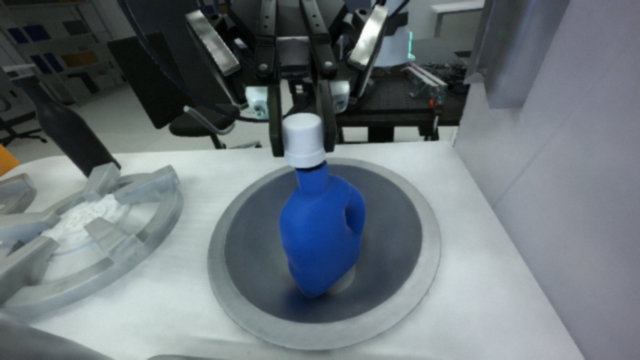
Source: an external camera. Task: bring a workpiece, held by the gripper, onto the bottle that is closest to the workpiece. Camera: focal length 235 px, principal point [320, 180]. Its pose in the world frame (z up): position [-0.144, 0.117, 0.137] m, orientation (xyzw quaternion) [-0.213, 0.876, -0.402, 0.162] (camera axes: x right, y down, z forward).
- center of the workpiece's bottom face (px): [305, 156]
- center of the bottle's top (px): [310, 163]
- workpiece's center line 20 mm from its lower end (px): [302, 125]
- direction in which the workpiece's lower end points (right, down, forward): [0.04, 0.79, 0.61]
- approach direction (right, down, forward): [0.11, 0.77, 0.62]
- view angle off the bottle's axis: 56°
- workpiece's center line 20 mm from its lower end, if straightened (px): [299, 125]
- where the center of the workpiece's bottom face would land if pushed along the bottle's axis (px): [306, 162]
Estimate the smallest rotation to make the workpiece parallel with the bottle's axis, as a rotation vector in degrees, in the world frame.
[-3, 3, 0]
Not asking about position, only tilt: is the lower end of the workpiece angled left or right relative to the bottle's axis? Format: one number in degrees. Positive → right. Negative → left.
-4
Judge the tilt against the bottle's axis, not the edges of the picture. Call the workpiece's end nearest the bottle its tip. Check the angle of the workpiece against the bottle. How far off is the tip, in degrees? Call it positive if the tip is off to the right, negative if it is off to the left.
-4°
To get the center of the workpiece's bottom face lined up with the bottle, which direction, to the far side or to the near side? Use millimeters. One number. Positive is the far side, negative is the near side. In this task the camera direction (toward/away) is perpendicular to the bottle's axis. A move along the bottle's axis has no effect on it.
-2
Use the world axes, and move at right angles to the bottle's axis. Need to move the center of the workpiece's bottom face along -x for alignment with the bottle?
yes
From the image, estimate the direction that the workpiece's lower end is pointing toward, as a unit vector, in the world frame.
[0.05, 0.06, -1.00]
